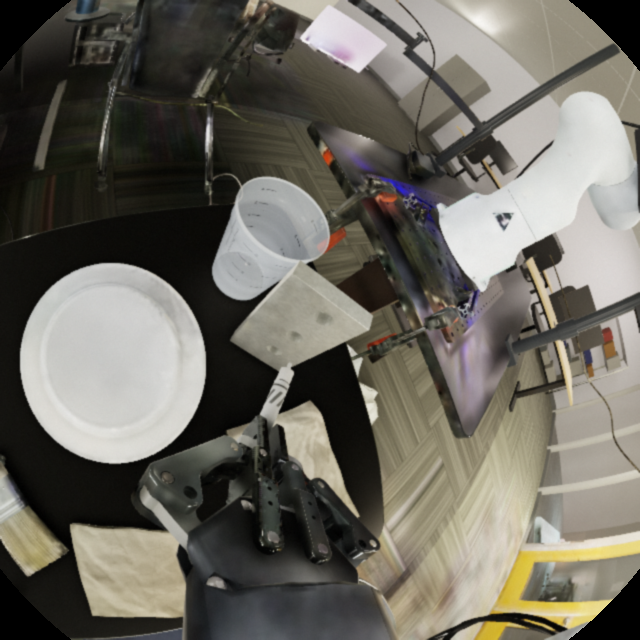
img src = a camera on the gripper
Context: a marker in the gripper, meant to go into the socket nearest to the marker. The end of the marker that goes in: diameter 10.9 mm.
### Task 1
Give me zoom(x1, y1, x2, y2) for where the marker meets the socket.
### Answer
zoom(240, 330, 340, 430)
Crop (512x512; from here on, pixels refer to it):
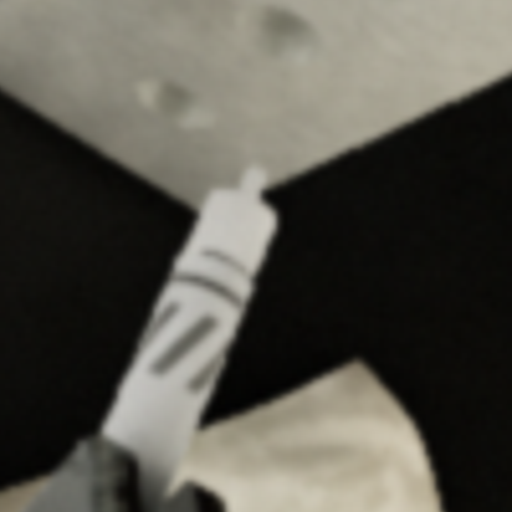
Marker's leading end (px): [260, 168]
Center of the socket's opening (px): [281, 35]
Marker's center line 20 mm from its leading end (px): [212, 280]
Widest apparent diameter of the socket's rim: 98 px
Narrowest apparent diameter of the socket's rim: 48 px
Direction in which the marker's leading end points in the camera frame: [0.31, -0.76, 0.57]
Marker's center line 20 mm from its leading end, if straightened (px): [211, 280]
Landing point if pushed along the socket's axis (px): [313, 47]
